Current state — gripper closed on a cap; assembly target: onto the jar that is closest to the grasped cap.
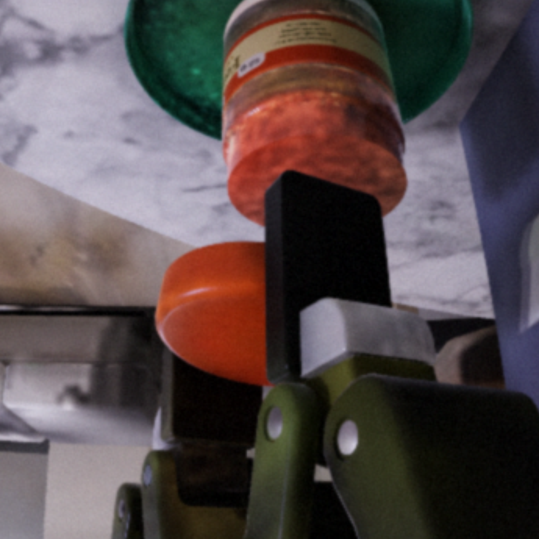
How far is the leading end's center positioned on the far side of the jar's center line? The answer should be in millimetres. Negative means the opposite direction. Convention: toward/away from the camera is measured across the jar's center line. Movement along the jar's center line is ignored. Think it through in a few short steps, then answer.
Leading end at (268, 301), jar at (318, 190)
Gap along the axis ≈ 25.8 mm
Pushed straight on, it lands at (267, 194)
Its miss has a component of 2.3 px farther from the camera
Scale that way ≈ 2.52 px/mm
Offset = 2.3 / 2.52 = 0.9 mm
Final answer: 0.9
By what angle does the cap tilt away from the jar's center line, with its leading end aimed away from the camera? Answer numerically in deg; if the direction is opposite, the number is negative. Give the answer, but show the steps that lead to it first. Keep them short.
If it were straight, the cap would be seen about 66° from end-on
It's seen about 61° from end-on
Its rear end leans 66 - 61 = 5° closer to the camera, so its leading end points farther from the camera
Final answer: 5
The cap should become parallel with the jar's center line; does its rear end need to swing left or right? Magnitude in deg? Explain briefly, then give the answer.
Leading end at (268, 301)
10 mm back along its center line: (262, 346)
If it were straight, that would be at (268, 347)
The difference has a component of 6.6 px left
At about 5.13 px/mm, that's 6.6 / 5.13 = 1.3 mm
Its rear end leans asin(1.3 / 10) = 7° that way, so its leading end points right
Final answer: 7° right
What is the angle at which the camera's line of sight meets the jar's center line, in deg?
56
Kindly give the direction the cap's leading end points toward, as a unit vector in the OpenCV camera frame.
[0.10, -0.82, 0.56]
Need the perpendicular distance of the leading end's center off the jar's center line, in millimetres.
11.3
